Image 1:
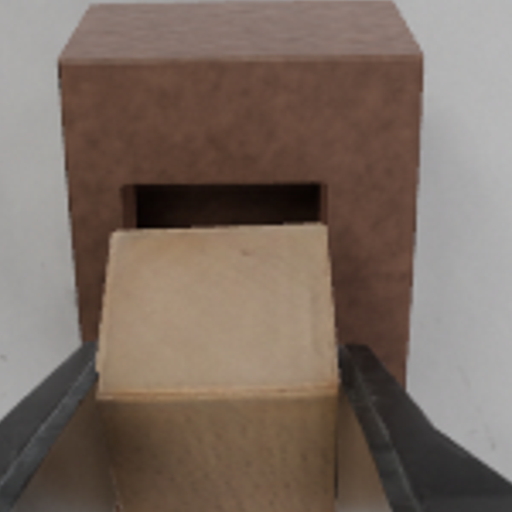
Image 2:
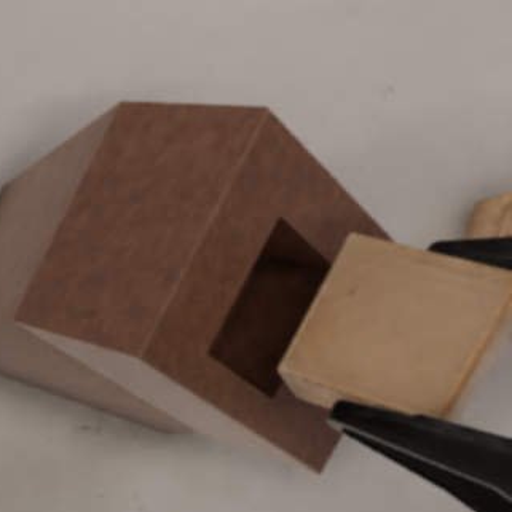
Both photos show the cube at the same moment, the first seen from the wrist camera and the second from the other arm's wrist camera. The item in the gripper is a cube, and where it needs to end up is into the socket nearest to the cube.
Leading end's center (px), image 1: [224, 297]
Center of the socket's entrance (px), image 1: [226, 275]
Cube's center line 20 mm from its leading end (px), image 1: [223, 404]
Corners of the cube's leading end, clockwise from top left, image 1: [110, 228], [326, 220], [324, 357], [135, 362]
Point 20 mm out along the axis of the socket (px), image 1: [223, 339]
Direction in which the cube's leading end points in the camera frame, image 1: [0.00, -0.65, 0.76]
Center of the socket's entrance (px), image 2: [276, 312]
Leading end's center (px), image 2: [319, 319]
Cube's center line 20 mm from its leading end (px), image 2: [424, 350]
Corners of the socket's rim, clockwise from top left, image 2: [279, 215], [341, 273], [272, 399], [206, 353]
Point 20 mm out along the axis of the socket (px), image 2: [366, 332]
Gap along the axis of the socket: 11.0 mm
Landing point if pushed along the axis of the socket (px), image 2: [272, 309]
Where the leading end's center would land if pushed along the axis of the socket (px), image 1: [225, 264]
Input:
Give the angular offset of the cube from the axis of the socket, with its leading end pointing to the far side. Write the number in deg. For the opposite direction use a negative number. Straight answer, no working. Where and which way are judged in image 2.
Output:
-18
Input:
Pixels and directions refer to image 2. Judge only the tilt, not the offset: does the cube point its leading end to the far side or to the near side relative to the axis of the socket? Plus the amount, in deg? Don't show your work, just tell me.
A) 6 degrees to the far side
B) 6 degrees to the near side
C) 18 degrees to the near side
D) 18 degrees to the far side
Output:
C
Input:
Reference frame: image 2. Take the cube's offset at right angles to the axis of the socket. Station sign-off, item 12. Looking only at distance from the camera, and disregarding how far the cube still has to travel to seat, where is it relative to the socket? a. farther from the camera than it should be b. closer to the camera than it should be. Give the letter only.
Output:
b
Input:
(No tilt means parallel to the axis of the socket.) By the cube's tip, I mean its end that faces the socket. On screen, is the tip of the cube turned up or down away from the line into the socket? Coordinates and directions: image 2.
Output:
up
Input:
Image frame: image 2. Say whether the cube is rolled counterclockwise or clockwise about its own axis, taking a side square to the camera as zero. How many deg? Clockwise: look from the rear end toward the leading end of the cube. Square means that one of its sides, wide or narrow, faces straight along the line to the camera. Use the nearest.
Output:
11 degrees clockwise
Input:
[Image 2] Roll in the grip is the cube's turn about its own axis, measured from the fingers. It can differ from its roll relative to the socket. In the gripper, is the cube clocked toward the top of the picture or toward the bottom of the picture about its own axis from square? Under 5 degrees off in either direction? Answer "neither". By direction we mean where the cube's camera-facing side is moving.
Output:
neither
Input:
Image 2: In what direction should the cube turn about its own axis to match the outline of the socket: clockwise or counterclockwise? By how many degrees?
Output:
2 degrees clockwise
